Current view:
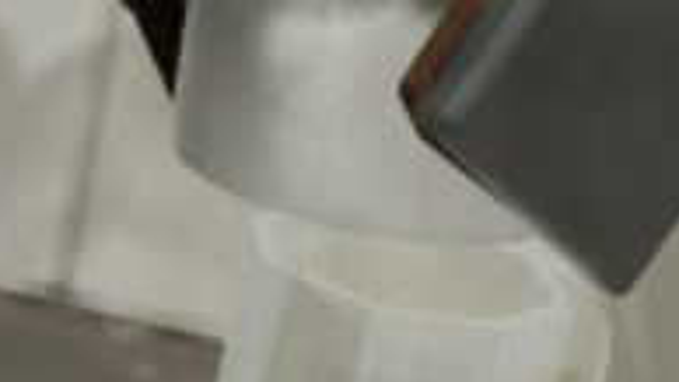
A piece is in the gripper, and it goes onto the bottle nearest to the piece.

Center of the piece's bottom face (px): x=375, y=166
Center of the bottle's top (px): x=412, y=261
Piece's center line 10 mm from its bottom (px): x=398, y=33
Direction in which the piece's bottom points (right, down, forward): [-0.20, 0.88, 0.43]
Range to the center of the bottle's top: 23.5 cm
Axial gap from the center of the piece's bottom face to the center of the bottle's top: 6 mm

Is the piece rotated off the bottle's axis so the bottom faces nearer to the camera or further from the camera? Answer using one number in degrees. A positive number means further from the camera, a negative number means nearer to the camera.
1

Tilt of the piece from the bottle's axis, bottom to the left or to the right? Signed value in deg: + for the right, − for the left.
3

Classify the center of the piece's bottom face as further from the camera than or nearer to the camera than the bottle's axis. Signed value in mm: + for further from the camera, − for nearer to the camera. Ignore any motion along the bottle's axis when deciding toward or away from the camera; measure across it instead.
0

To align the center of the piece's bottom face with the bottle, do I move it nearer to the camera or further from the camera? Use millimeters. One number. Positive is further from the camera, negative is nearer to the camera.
0
